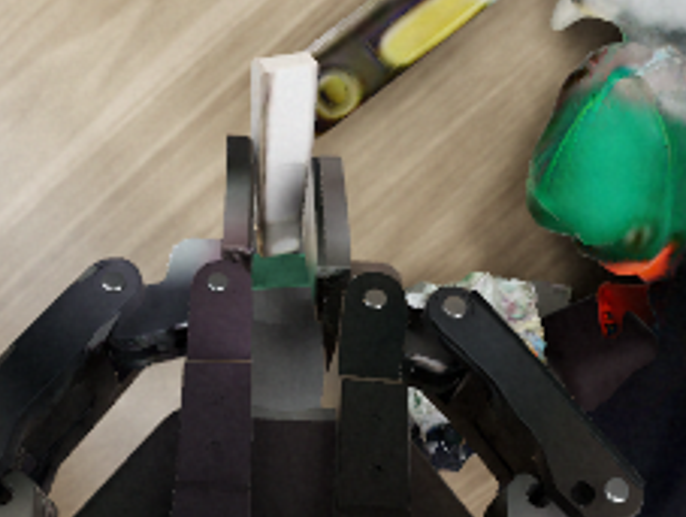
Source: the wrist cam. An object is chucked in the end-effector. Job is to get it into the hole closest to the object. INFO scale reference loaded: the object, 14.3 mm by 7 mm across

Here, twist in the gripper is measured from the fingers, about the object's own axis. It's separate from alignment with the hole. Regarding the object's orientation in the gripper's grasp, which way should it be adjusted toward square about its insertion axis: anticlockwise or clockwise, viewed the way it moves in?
Clockwise
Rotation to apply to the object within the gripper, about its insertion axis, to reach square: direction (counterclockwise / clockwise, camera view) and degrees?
clockwise, 20.7°
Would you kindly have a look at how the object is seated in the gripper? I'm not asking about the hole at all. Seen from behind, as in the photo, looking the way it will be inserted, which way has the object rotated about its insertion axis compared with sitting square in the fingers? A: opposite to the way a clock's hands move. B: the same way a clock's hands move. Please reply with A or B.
A
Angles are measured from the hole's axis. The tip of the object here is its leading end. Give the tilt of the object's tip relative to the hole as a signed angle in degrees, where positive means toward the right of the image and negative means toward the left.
-2.2°
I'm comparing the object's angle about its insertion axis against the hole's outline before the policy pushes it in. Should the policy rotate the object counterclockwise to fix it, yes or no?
No.
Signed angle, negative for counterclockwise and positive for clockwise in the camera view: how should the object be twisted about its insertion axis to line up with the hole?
18.1°
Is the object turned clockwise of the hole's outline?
No.
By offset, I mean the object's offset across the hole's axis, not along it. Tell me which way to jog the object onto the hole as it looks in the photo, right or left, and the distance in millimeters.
Right, 2 millimeters
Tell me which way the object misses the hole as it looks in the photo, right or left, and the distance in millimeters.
Left, 2 millimeters
